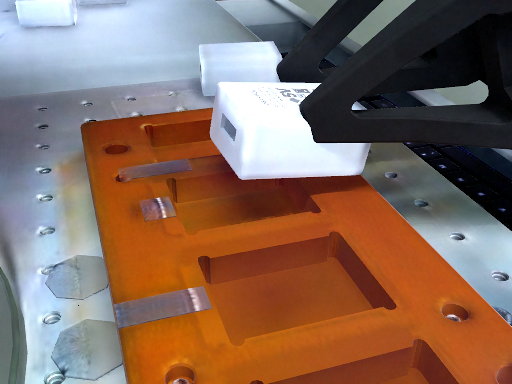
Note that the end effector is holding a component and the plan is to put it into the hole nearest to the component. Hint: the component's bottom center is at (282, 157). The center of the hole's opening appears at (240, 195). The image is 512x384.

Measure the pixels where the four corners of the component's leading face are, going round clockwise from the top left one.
(207, 137), (316, 136), (359, 177), (240, 182)
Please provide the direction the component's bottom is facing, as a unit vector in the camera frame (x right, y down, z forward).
[-0.18, 0.86, 0.49]
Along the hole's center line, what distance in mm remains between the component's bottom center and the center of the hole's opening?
11 mm
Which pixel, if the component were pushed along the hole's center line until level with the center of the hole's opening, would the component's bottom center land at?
(281, 184)
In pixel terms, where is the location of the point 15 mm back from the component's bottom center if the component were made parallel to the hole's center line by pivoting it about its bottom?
(284, 118)
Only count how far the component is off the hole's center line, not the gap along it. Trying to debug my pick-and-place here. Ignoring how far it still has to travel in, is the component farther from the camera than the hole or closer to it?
Farther
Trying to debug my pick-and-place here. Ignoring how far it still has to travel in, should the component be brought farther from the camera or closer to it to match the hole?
Closer
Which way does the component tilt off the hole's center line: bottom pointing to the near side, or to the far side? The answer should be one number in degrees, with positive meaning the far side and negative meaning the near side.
-1.4
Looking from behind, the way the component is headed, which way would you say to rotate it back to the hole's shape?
Clockwise.
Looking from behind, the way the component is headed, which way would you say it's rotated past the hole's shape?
Counterclockwise.
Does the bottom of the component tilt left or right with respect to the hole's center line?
left
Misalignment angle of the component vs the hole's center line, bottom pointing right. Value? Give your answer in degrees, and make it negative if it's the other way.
-9.7
